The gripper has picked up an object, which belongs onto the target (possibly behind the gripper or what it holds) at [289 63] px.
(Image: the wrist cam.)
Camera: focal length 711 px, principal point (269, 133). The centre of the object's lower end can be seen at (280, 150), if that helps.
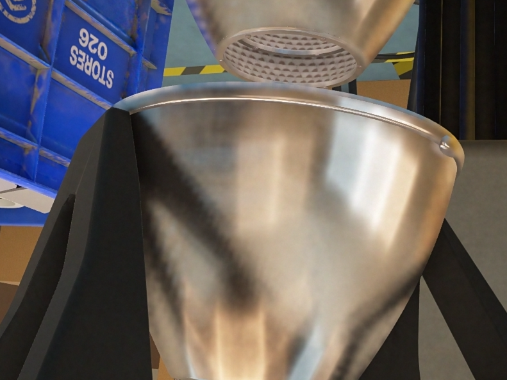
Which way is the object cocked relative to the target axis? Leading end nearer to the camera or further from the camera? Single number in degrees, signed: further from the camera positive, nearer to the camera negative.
1

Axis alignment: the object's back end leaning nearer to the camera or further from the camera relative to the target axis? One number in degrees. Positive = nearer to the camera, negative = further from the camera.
1

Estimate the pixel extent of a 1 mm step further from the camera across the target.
1.9

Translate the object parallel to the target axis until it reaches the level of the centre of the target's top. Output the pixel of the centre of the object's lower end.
(288, 57)

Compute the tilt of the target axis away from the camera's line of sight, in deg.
67

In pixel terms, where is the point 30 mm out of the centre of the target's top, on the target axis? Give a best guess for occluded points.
(277, 200)

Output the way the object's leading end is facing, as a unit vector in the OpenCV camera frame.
[0.09, -0.95, 0.31]

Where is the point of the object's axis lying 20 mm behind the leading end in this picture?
(271, 249)

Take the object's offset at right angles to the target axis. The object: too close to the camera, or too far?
Too close

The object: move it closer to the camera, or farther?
Farther

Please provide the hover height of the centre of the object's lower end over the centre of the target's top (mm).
20.4
